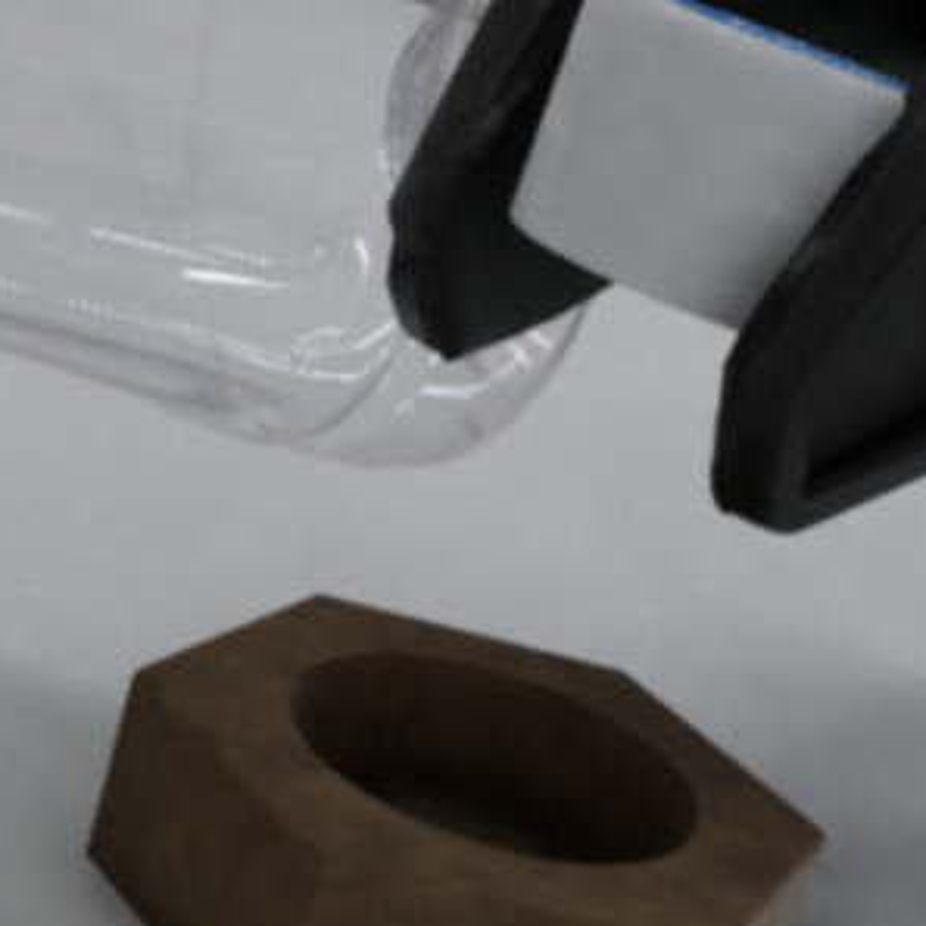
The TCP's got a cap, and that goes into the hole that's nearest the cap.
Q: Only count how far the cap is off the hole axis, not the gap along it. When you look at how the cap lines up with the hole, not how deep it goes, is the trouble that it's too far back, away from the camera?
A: Yes

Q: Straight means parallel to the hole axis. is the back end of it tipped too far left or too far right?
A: right

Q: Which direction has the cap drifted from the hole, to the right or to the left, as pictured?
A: It has drifted to the right.

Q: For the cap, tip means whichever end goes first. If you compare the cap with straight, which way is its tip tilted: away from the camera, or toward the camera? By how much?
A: Toward the camera, 3 degrees

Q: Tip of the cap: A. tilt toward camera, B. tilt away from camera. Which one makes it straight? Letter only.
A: B
